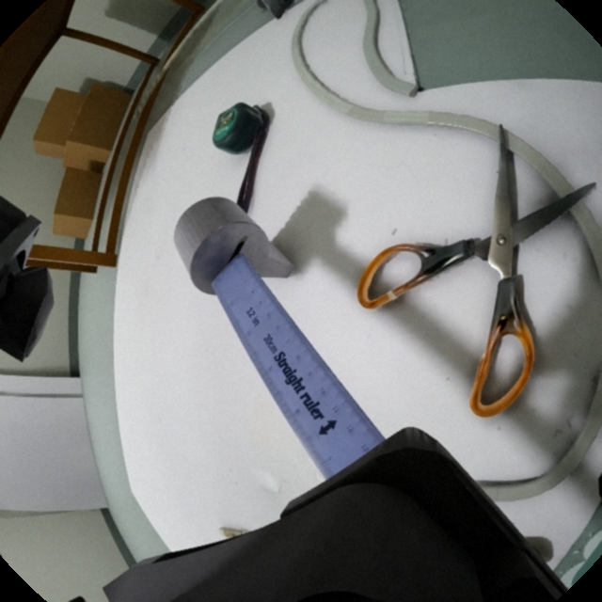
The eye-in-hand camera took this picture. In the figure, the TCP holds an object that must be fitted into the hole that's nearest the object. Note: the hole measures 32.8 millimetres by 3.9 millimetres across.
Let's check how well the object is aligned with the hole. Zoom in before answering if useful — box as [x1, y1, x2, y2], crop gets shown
[170, 220, 350, 400]
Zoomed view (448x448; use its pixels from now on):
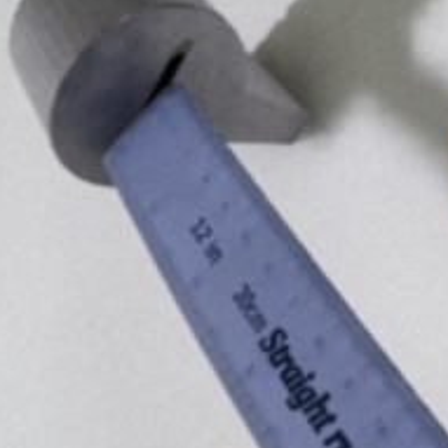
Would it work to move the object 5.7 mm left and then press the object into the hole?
No. That move goes the wrong way. Tilt the object's tail end 2° right and 5° farther from the camera, pivoting on its leading end. Twist it 20° counterclockwise, as seen from its tail end. Shift the object 5.7 mm right. Then guide it straight in.
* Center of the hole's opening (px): [153, 103]
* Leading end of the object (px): [138, 118]
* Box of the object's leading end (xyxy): [104, 79, 174, 158]
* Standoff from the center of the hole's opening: 1.0 mm
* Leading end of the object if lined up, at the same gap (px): [154, 105]
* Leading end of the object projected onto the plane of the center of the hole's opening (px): [136, 116]
